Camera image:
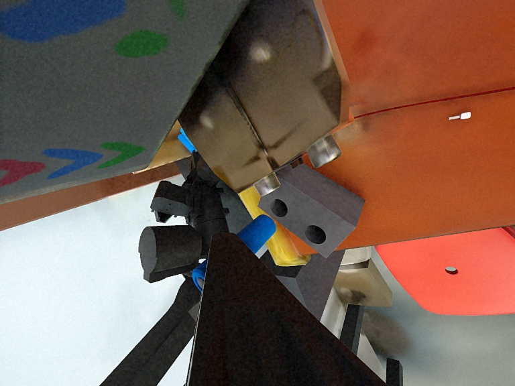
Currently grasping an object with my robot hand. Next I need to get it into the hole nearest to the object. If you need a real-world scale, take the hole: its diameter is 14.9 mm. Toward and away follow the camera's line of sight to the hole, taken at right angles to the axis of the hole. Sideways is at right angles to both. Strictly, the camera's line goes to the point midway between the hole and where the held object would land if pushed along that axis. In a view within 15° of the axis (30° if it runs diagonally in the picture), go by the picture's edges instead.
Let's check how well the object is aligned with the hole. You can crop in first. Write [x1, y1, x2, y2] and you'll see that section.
[240, 180, 340, 280]
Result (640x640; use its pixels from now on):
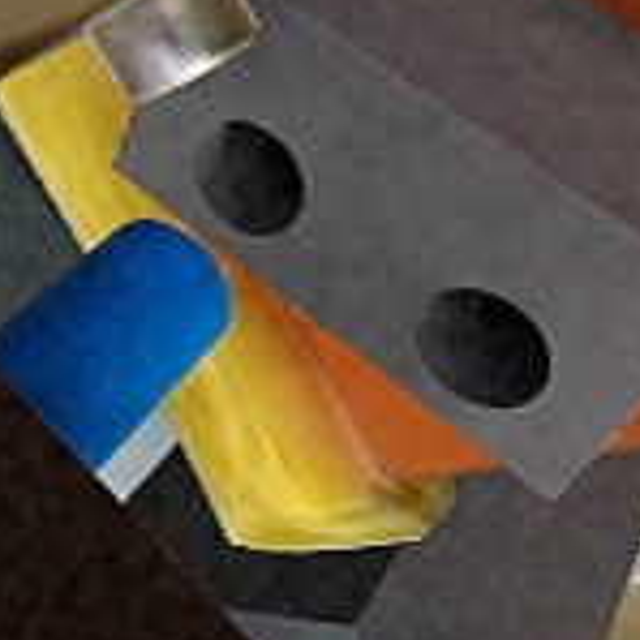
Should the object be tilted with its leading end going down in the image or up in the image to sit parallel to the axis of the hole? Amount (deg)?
down, 1.1°
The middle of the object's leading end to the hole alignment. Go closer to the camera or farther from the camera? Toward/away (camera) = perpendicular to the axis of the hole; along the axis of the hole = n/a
farther
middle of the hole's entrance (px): (246, 179)
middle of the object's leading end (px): (170, 281)
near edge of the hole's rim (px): (284, 145)
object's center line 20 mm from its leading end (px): (44, 401)
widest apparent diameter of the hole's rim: 127 px
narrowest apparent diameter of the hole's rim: 97 px
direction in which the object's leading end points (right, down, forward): [0.56, -0.37, 0.74]
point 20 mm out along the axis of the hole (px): (155, 257)
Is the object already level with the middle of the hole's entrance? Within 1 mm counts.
no
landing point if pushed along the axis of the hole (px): (304, 161)
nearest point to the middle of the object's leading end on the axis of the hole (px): (108, 296)
